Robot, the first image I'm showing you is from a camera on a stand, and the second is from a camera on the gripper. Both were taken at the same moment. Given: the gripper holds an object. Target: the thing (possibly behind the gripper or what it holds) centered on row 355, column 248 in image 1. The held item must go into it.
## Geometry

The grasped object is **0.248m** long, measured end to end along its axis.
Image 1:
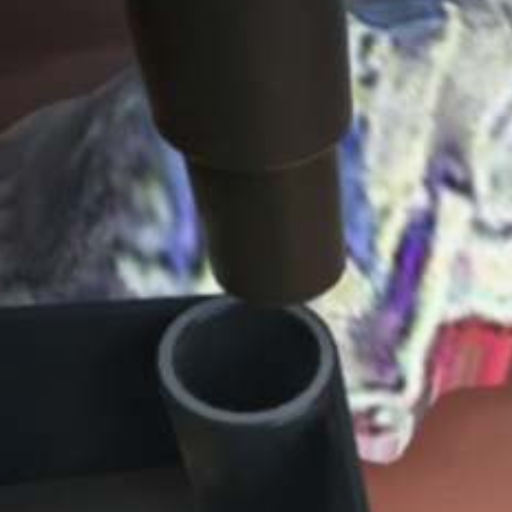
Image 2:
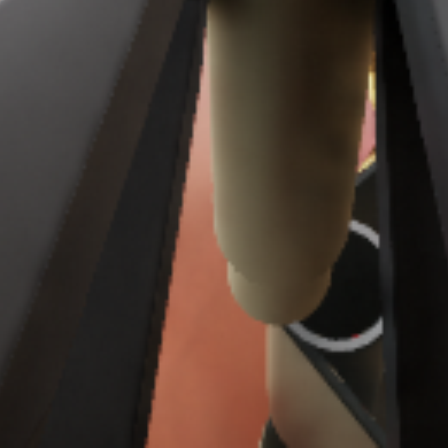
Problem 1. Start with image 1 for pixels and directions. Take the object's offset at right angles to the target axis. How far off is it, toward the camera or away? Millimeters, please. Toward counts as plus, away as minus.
-7 mm
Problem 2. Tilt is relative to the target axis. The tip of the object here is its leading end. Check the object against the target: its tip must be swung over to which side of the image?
Left
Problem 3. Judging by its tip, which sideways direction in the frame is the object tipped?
Right
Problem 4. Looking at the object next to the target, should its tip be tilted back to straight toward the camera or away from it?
Its tip should be tilted back away from the camera.
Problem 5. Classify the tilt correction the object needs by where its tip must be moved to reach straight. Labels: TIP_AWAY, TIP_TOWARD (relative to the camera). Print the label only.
TIP_AWAY
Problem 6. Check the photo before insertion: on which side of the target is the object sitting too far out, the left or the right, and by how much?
The right, 4 mm
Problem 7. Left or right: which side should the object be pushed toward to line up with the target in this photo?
left
